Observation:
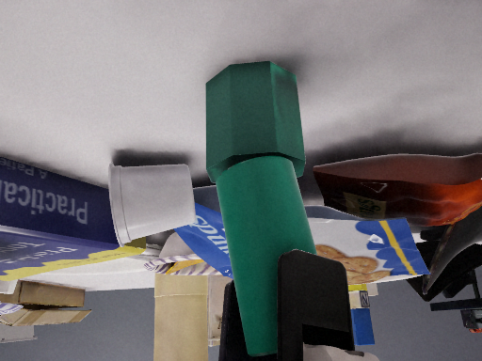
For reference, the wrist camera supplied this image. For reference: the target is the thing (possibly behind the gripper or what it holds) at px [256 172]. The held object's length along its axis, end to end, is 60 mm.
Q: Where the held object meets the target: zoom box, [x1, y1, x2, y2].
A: [100, 80, 320, 300]
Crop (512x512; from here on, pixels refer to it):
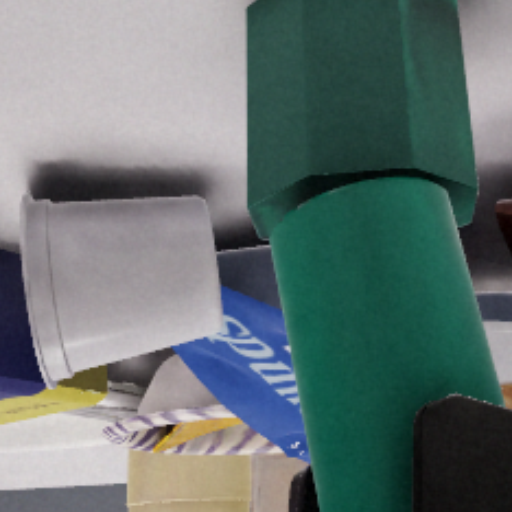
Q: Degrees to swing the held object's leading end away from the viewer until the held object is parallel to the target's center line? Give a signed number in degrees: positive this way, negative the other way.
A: 0
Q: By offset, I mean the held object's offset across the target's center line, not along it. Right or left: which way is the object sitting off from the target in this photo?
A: left
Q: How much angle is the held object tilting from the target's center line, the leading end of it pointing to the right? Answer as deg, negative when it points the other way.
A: -11
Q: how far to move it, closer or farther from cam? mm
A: farther, 7.9 mm
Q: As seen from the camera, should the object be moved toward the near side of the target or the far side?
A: far
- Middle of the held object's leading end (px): (358, 217)
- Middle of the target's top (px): (363, 215)
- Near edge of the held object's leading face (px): (355, 180)
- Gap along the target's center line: 3.3 mm
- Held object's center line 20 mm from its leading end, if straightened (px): (366, 339)
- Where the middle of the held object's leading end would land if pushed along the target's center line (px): (356, 197)
